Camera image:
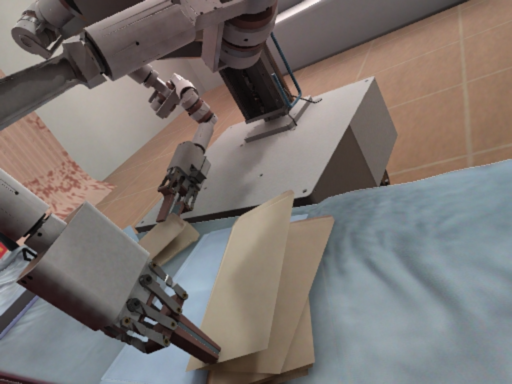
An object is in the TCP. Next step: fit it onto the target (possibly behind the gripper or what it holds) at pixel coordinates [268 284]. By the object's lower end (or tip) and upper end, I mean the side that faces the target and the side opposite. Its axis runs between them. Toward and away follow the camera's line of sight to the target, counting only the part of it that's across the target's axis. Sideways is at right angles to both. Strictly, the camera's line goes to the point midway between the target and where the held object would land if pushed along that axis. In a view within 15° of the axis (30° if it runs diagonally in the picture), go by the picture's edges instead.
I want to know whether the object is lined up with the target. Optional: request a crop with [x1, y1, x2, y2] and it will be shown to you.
[130, 84, 430, 384]
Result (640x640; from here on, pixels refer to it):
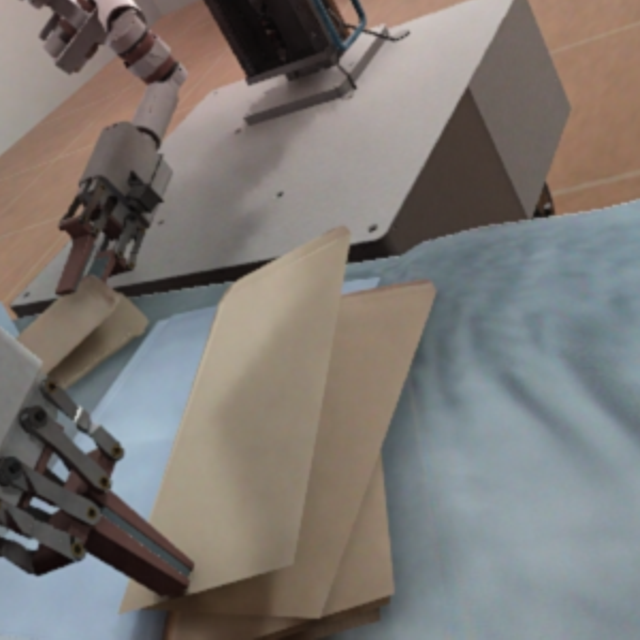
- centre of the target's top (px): (295, 428)
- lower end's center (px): (250, 396)
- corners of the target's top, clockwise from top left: (281, 317), (427, 289), (315, 603), (133, 598)
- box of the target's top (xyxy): [133, 289, 427, 603]
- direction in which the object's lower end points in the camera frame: [0.65, 0.65, 0.39]
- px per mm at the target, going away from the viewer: 1.0
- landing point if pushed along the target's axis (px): (272, 427)
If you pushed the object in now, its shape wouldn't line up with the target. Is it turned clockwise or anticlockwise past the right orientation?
It's turned anticlockwise past it.
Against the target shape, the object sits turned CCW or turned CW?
CCW
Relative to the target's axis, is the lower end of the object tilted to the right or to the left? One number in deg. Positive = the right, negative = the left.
13
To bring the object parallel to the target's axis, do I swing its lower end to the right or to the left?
left
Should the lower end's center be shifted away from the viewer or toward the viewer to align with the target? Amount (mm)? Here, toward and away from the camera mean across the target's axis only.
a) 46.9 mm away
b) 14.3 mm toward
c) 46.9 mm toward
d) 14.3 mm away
b
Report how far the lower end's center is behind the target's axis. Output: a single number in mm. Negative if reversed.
14.3
